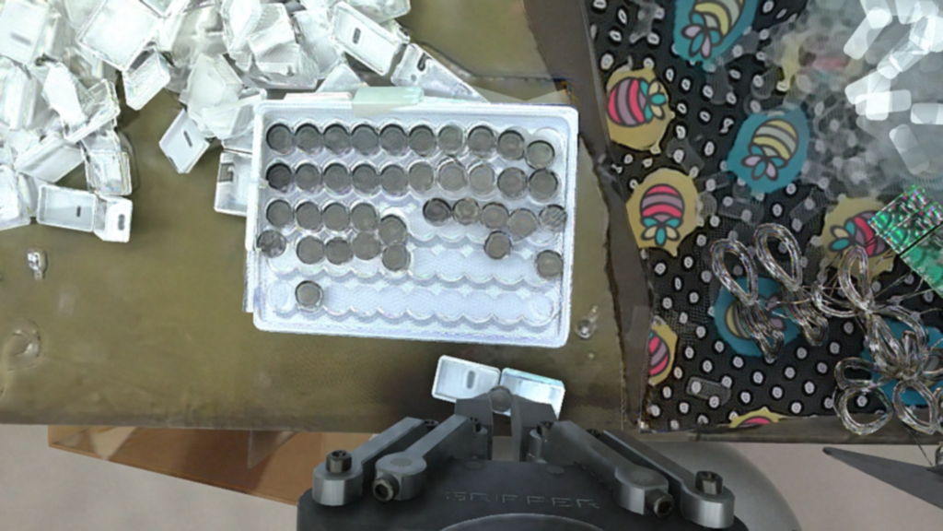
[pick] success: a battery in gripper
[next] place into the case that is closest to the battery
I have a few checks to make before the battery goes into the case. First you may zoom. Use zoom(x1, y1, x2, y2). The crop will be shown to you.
zoom(400, 300, 580, 480)
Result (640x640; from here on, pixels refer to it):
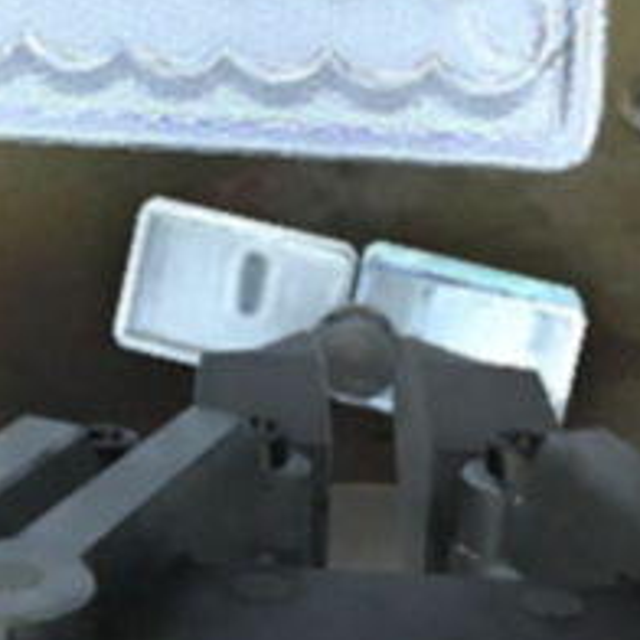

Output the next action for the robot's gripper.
Swing the battery's rear end 5° left, pivoting on its leading end. Move the battery 12.5 mm right. Then slide it straight in.
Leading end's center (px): (354, 346)
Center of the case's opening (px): (459, 355)
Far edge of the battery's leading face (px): (350, 394)
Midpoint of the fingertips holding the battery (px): (352, 355)
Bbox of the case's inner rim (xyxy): [344, 268, 575, 441]
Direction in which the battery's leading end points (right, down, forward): [0.02, -0.08, 1.00]
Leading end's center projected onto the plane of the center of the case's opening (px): (355, 337)
